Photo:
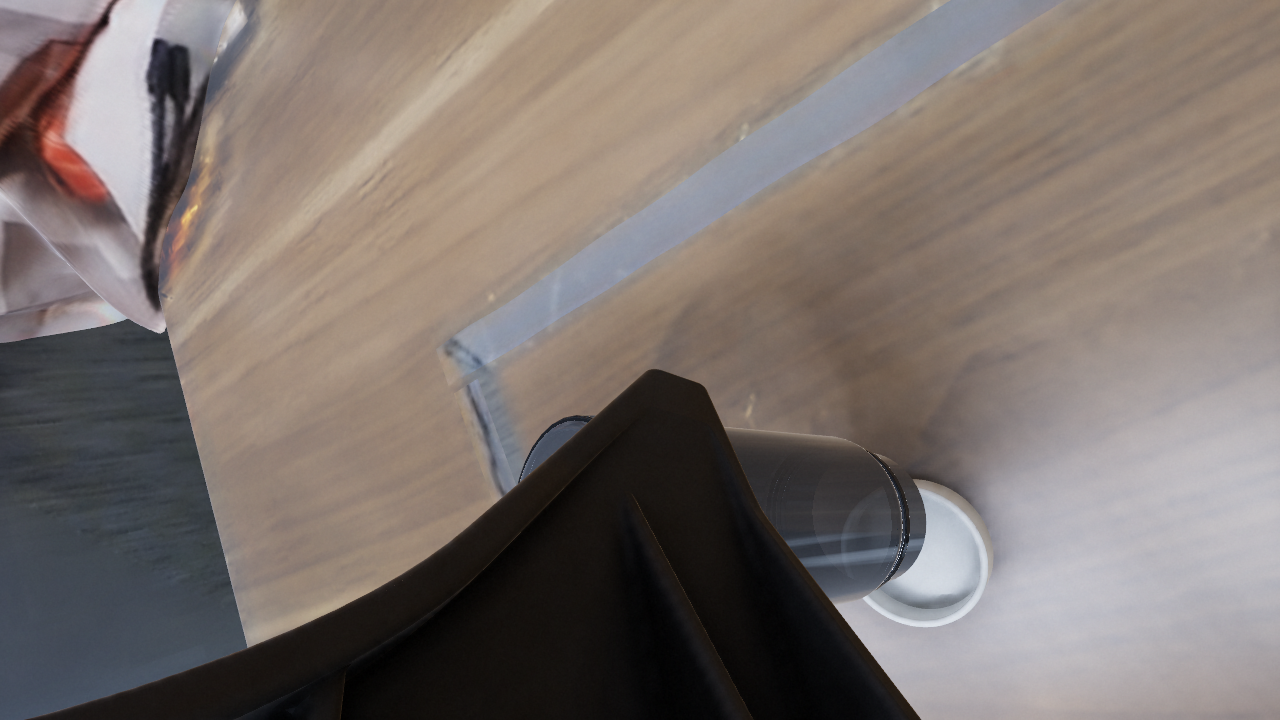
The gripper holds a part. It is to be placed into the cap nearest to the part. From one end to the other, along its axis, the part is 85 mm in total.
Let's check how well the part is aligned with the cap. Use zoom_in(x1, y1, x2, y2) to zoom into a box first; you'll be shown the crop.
zoom_in(660, 360, 1010, 710)
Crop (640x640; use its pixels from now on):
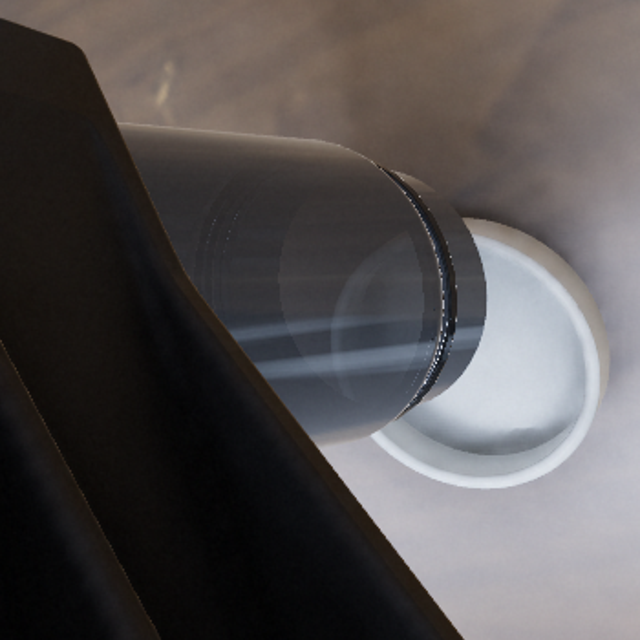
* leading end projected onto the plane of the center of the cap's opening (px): [409, 259]
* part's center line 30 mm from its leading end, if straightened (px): [300, 347]
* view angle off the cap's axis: 21 degrees
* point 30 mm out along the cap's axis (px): [400, 428]
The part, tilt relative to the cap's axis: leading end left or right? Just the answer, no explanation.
right
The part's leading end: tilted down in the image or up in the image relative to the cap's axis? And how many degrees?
down, 9 degrees
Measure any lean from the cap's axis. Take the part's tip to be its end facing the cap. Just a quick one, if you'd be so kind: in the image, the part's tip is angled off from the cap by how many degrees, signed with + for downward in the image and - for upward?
+9°
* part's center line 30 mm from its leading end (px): [228, 291]
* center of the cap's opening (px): [457, 359]
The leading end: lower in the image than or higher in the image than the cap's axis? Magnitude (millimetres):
higher, 13.1 mm
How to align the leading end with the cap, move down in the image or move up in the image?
down
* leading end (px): [375, 286]
